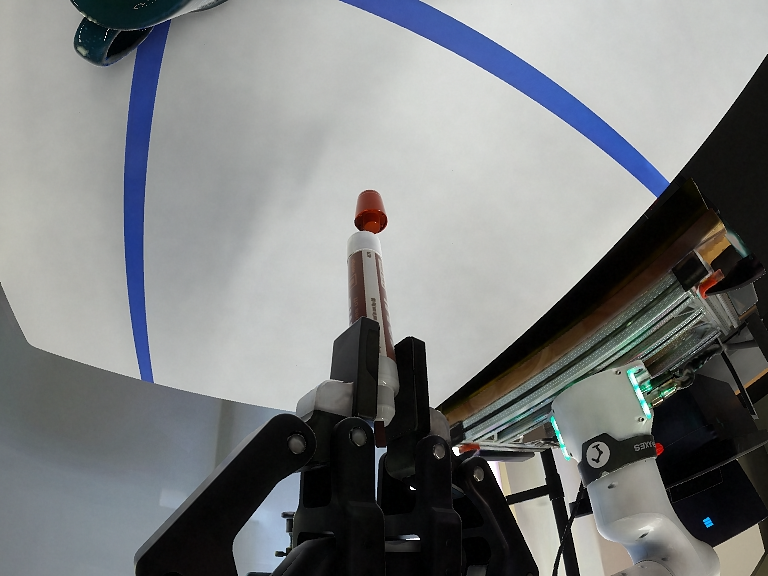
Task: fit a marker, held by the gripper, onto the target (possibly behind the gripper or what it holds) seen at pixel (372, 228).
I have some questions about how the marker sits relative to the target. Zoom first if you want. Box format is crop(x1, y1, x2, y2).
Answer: crop(310, 180, 410, 280)
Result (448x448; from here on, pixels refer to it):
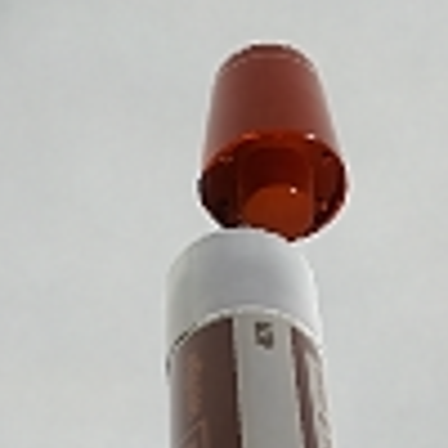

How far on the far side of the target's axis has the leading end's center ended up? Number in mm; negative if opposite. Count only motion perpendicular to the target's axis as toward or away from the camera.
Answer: 0

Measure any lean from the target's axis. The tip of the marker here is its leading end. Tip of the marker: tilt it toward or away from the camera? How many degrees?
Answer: Toward, 6°

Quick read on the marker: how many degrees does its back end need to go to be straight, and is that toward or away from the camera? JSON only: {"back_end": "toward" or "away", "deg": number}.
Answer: {"back_end": "away", "deg": 6}

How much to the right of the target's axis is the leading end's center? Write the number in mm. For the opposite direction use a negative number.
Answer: -5

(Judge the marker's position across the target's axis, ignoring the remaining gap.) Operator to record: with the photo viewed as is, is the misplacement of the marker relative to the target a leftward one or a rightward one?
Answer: Leftward

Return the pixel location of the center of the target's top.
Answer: (278, 215)

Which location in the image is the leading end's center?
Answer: (239, 289)

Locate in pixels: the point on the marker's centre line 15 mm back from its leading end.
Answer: (245, 366)

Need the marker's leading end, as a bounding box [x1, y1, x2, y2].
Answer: [163, 226, 314, 350]

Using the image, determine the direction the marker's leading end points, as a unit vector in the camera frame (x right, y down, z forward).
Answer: [-0.09, -0.65, 0.75]

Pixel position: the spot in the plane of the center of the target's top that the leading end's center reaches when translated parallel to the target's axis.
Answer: (235, 221)

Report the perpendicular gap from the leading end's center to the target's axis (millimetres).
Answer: 5
